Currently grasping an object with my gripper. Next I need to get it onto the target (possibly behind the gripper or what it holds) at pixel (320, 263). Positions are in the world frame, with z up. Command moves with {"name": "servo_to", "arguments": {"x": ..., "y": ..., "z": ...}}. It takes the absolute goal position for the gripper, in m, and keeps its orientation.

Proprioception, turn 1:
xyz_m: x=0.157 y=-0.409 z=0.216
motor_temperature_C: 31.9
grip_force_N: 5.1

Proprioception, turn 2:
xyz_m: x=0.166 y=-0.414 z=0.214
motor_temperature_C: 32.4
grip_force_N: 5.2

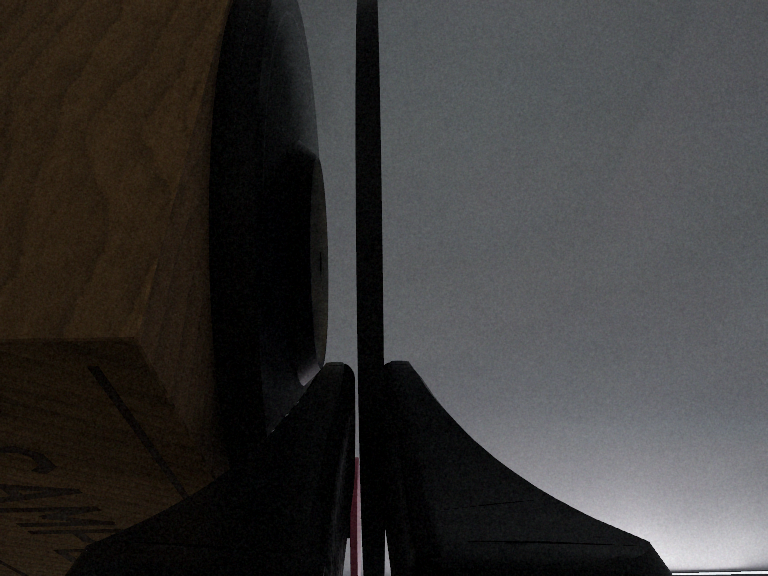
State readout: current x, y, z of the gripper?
x=0.166 y=-0.414 z=0.214
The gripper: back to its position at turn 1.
{"name": "servo_to", "arguments": {"x": 0.157, "y": -0.409, "z": 0.216}}
